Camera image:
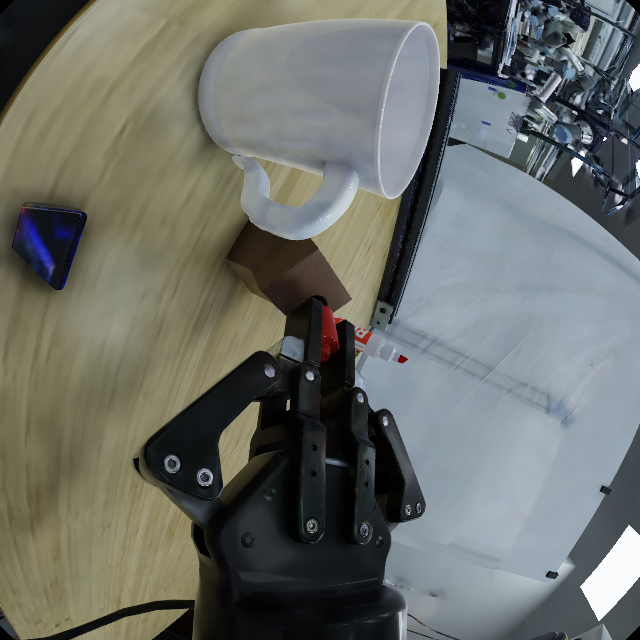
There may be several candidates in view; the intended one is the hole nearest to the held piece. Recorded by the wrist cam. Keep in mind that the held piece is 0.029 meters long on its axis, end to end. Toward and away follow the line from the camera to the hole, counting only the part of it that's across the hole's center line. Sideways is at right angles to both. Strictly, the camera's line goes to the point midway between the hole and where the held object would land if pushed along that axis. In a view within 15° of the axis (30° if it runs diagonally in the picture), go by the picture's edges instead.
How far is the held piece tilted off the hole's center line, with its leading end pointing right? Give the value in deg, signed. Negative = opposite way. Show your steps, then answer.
Leading end at (319, 315)
20 mm back along its center line: (320, 343)
If it were straight, that would be at (334, 340)
The difference has a component of 13.4 px left
At about 2.02 px/mm, that's 13.4 / 2.02 = 6.6 mm
Its back end leans asin(6.6 / 20) = 19° that way, so its leading end points right
Answer: 19
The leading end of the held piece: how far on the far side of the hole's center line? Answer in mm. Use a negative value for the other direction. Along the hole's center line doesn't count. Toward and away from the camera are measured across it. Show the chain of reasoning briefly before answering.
Leading end at (319, 315), hole at (313, 308)
Gap along the axis ≈ 9.1 mm
Pushed straight in, it lands at (312, 304)
Its miss has a component of 3.1 px closer to the camera
Scale that way ≈ 1.24 px/mm
Offset = 3.1 / 1.24 = 2.5 mm
Answer: -2.5
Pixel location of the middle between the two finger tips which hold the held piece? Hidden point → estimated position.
(321, 320)
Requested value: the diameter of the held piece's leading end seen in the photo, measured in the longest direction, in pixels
29 px
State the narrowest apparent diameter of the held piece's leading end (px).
21 px
